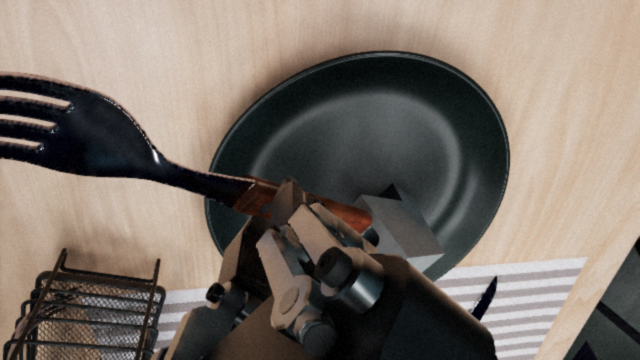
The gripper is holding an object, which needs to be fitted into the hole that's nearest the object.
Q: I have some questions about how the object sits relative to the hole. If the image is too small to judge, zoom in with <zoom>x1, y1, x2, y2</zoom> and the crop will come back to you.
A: <zoom>320, 170, 440, 290</zoom>
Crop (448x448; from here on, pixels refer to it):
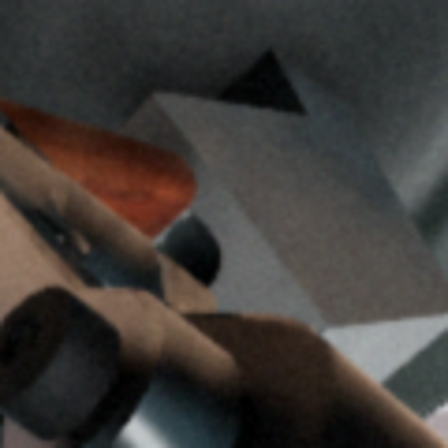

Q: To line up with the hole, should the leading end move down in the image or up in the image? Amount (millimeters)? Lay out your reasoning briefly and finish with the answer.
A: Leading end at (150, 201), hole at (161, 269)
Gap along the axis ≈ 3.6 mm
Pushed straight in, it lands at (161, 202)
Its miss has a component of 67.6 px up in the image
Scale that way ≈ 6.7 px/mm
Offset = 67.6 / 6.7 = 10.1 mm
=> down, 10.1 mm

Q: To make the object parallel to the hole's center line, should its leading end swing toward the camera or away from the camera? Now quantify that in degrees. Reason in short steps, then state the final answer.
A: If it were straight, the object would be seen about 28° from end-on
It's seen about 27° from end-on
Its back end leans 28 - 27 = 1° toward the camera, so its leading end points away from the camera
=> toward, 1 deg

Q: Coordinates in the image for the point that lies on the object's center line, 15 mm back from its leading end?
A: (103, 189)

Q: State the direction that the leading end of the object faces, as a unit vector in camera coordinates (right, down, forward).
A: [0.52, 0.20, 0.83]

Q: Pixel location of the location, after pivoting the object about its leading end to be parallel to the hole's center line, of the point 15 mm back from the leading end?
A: (100, 199)
